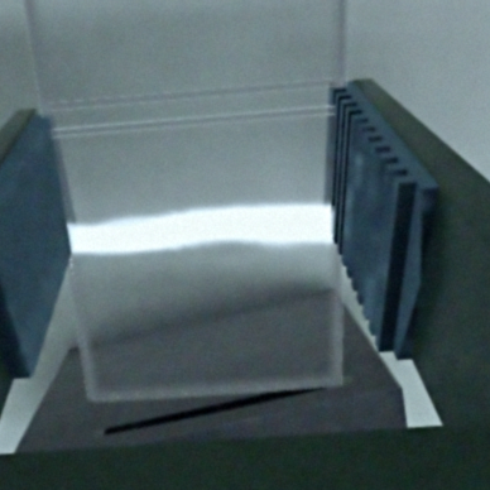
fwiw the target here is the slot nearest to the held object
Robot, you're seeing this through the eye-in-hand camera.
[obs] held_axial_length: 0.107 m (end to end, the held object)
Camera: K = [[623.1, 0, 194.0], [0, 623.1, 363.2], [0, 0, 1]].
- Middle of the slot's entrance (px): (220, 407)

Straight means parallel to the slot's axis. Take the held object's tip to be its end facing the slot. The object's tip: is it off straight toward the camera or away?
Away, by 2°.

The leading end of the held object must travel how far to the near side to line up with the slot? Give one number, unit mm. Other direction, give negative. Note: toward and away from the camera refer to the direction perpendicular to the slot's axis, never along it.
-6.6

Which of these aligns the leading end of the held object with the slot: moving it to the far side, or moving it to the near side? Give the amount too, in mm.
6.6 mm to the far side
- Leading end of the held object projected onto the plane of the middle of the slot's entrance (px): (221, 422)

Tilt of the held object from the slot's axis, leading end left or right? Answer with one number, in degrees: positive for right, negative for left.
-9

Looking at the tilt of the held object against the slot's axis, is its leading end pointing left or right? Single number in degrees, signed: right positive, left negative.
-9
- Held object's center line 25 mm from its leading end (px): (205, 274)
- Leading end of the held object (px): (214, 394)
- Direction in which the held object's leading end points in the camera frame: [0.08, 0.91, 0.42]
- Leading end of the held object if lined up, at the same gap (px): (213, 380)
